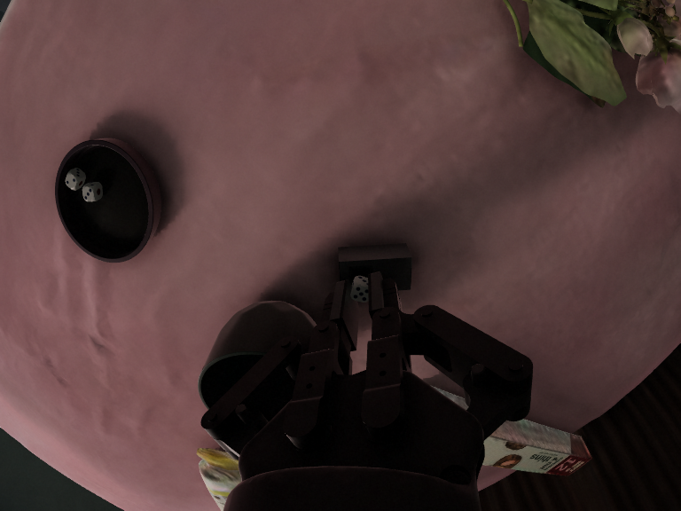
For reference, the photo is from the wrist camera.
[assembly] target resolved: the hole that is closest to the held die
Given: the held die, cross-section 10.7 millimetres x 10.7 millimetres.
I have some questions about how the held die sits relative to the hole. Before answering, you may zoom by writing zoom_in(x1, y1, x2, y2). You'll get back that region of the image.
zoom_in(300, 220, 400, 320)
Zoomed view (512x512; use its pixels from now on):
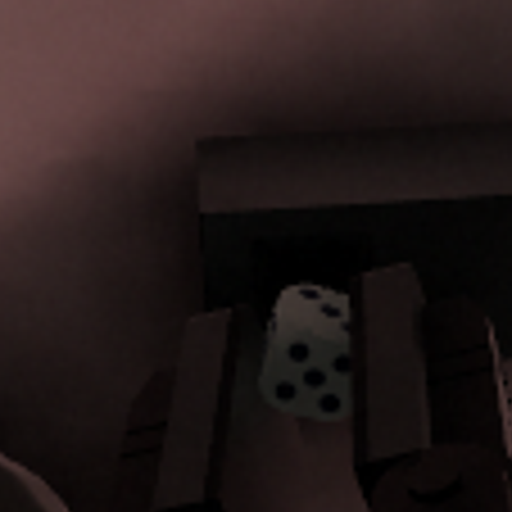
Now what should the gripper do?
Swing the held die's rear end 6 deg right and 2 deg away from the camera, pivoting on its leading end. Roll it 18 deg counterclockwise, as seen from its rear end. Then slide it straight in.
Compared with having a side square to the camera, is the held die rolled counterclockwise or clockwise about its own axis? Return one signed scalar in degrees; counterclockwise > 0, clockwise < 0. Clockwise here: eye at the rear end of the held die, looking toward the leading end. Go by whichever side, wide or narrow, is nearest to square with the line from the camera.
-13
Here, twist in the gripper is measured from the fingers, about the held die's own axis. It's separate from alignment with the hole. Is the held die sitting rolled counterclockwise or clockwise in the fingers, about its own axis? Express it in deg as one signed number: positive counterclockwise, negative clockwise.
-33
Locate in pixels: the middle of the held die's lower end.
x=317, y=327
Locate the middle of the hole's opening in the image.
x=312, y=287
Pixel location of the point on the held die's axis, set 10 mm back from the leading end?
x=314, y=374
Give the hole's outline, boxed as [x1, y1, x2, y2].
[259, 239, 363, 334]
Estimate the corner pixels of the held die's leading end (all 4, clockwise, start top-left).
x=284, y=274, x=378, y=300, x=350, y=379, x=258, y=355
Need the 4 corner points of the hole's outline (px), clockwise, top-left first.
x=259, y=246, x=362, y=239, x=363, y=327, x=263, y=334
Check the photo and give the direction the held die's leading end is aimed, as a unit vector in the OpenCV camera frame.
[0.09, -0.42, 0.90]
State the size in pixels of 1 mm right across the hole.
8.7
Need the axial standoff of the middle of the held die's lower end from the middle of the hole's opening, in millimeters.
8.5
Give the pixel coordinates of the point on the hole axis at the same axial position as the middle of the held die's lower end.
x=318, y=325
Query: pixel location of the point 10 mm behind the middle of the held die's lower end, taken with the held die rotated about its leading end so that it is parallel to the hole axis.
x=325, y=376
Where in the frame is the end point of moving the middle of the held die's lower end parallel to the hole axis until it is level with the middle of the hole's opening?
x=312, y=289
